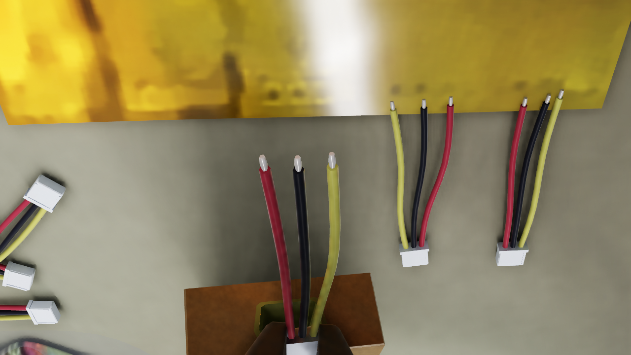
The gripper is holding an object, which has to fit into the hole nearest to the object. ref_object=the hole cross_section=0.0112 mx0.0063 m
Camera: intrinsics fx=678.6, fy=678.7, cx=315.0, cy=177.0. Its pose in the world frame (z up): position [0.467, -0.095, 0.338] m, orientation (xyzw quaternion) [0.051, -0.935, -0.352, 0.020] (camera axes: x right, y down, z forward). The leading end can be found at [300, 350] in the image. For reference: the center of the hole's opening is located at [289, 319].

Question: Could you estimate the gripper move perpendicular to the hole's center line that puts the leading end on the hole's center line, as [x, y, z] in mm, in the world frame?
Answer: [2.2, -1.6, -5.4]

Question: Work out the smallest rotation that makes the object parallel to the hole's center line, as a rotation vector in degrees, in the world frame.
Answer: [-5, -1, -3]

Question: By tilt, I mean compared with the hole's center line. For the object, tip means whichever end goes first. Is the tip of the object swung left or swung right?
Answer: It's swung right.

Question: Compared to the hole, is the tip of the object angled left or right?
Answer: Right.

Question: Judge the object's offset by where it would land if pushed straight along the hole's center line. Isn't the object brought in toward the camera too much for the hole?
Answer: Yes

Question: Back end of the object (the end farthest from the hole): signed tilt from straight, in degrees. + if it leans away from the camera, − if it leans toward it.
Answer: 4°
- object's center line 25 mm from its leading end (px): [307, 279]
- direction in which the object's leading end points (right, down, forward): [-0.06, 0.61, 0.79]
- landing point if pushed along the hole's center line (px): [300, 351]
